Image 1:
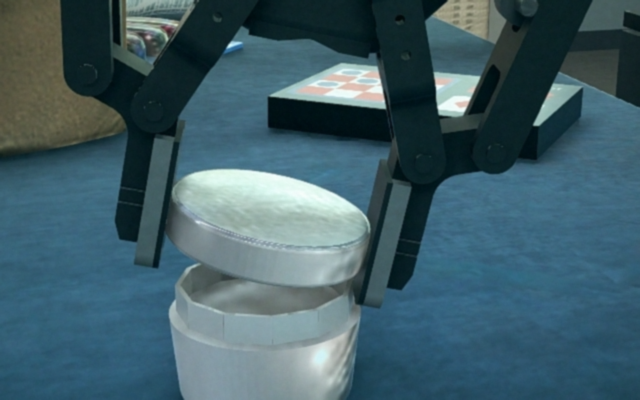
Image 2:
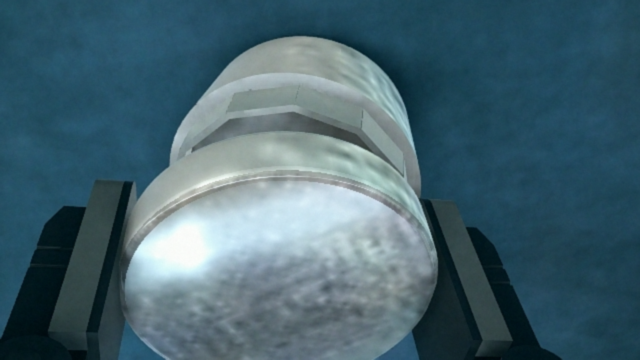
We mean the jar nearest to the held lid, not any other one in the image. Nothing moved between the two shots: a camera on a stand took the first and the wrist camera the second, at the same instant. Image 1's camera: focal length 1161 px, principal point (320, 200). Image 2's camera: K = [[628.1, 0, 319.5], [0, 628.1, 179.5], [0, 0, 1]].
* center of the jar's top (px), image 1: (265, 281)
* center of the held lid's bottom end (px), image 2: (278, 250)
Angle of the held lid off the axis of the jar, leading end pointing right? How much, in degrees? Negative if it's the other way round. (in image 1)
-12
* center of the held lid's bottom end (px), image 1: (264, 243)
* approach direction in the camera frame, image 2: [0.10, -0.58, 0.81]
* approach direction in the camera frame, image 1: [0.00, 0.95, 0.31]
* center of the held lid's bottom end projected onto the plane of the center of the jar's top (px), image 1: (264, 281)
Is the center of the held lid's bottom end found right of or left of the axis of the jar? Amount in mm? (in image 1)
0 mm
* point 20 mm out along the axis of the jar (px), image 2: (271, 281)
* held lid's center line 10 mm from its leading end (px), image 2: (281, 290)
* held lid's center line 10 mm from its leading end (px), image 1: (271, 211)
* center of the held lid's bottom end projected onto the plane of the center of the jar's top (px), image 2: (287, 213)
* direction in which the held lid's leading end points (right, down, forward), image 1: [-0.21, 0.92, 0.33]
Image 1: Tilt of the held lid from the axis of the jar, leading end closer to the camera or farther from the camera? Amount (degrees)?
farther, 2°
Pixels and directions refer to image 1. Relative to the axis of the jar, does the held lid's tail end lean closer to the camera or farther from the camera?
closer
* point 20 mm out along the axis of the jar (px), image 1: (264, 214)
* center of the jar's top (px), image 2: (288, 212)
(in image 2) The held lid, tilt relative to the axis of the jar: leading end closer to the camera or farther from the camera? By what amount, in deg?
closer, 1°
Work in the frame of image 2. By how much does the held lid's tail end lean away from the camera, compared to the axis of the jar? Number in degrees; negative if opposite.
1
